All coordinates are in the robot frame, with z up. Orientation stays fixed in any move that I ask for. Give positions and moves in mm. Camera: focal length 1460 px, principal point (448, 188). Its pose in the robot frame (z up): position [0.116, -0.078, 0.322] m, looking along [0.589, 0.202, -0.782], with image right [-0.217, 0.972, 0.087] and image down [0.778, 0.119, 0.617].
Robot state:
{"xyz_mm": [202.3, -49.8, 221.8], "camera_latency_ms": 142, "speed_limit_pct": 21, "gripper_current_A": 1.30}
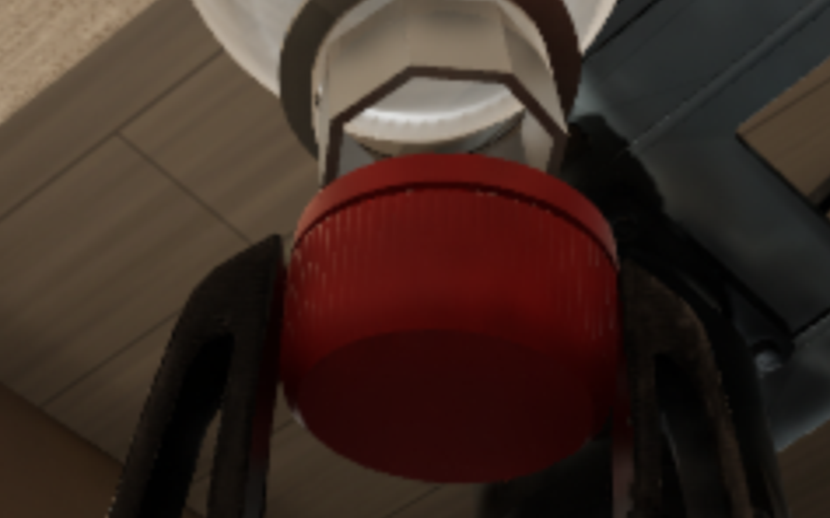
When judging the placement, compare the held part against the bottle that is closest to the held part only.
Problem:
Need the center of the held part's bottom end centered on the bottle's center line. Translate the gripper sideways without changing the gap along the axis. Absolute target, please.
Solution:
[200.5, -50.3, 221.8]
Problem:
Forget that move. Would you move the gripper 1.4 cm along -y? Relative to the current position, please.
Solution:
[0.0, -14.0, 0.0]
